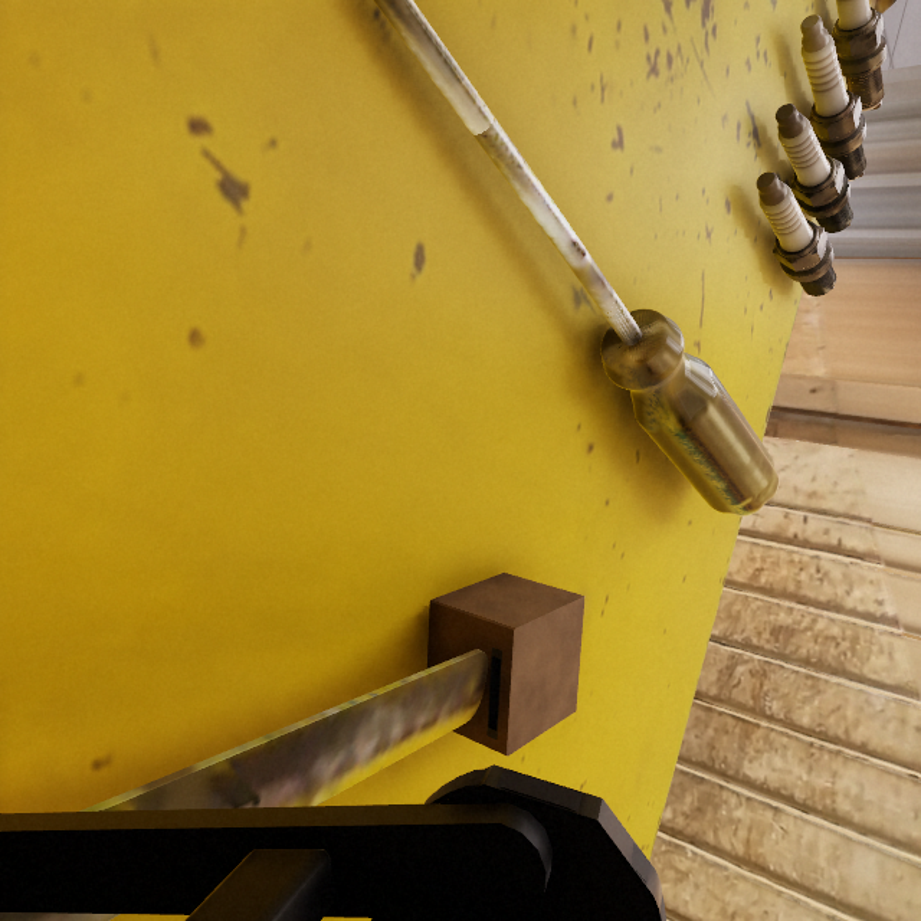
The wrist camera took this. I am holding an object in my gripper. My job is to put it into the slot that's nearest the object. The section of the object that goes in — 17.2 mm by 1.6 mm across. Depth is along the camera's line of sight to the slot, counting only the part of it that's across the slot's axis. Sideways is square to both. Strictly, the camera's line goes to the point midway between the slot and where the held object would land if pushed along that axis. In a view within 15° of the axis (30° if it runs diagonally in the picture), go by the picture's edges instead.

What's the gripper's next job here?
Tilt the object's back end 11.5 degrees away from the camera, pivoting on its leading end. Roll it 3.6 degrees counterclockwise, as seen from its back end. Move the object 4.0 mm down in the image. Then push it straight in.

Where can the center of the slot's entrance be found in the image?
(494, 693)

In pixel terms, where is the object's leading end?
(483, 680)

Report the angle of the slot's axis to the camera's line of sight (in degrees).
43.0 degrees

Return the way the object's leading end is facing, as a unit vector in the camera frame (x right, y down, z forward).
[0.50, 0.00, 0.86]

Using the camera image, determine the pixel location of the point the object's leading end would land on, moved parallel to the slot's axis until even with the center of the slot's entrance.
(486, 678)

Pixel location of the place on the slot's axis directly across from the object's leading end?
(491, 695)
